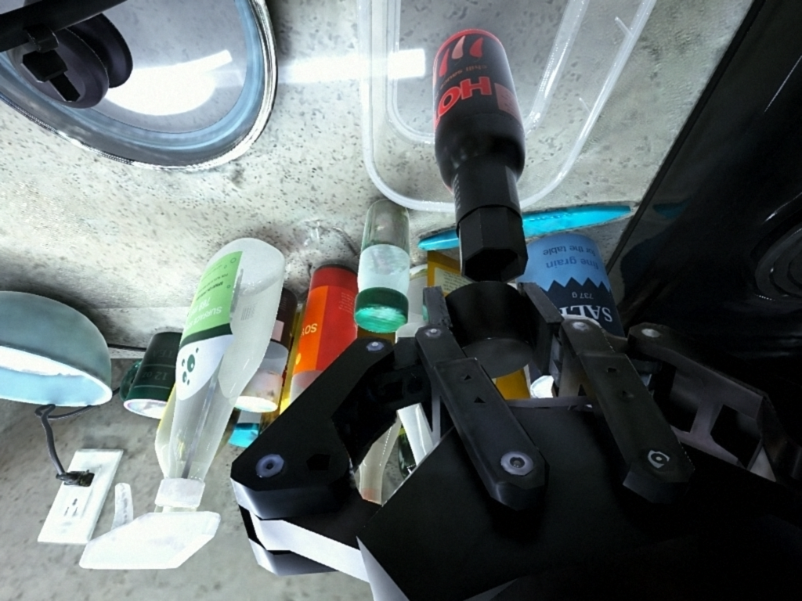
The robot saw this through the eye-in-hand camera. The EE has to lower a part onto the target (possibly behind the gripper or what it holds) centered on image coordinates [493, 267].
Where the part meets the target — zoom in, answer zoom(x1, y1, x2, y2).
zoom(390, 230, 610, 450)
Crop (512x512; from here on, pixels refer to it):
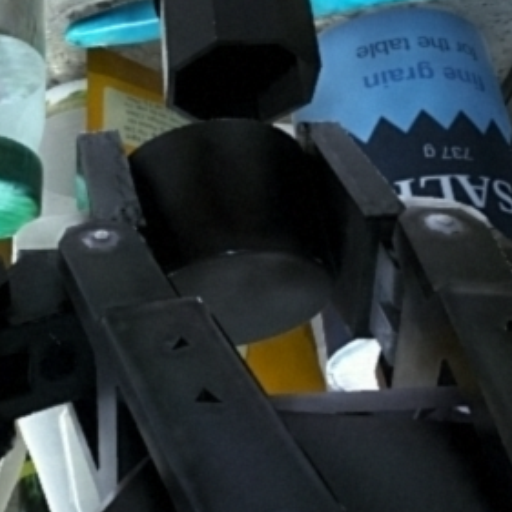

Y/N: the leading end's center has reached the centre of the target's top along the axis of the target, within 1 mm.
No

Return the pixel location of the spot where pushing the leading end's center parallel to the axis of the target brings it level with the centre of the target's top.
[199, 100]

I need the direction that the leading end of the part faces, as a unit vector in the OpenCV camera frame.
[-0.04, -0.79, 0.61]

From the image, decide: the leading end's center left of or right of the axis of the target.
Left

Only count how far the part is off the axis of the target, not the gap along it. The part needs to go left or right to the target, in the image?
Right

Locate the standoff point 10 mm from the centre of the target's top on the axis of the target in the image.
[246, 132]

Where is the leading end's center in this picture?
[206, 179]

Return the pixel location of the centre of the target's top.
[241, 87]

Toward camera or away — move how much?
3 mm toward the camera.

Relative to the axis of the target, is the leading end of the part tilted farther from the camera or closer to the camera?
Farther

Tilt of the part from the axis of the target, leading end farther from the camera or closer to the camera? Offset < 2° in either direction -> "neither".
Farther

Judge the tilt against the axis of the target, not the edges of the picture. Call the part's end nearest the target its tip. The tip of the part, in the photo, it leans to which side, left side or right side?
left

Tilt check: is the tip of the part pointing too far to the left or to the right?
left

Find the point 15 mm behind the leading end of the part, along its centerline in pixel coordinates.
[221, 250]
